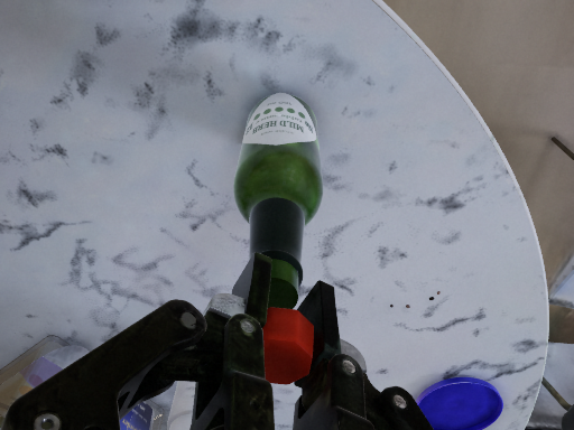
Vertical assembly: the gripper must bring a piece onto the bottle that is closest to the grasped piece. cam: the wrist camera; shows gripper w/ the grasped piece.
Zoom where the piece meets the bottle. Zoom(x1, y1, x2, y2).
zoom(200, 240, 340, 380)
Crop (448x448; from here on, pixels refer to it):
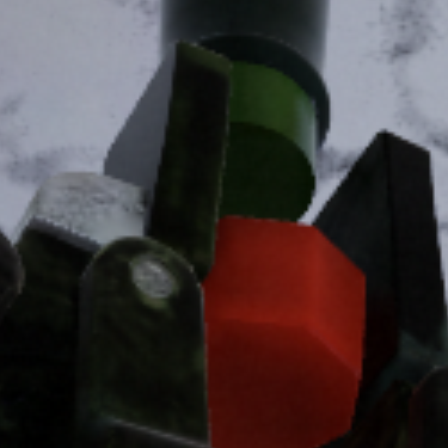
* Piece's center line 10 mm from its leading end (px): [253, 363]
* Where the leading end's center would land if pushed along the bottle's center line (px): [261, 174]
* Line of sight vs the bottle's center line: 42.1°
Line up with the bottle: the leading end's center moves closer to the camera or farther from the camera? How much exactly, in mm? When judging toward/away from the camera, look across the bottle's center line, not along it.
Farther, 1.8 mm
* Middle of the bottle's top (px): [234, 184]
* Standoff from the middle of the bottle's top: 20.0 mm
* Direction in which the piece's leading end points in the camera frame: [0.03, -0.53, 0.84]
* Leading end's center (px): [257, 294]
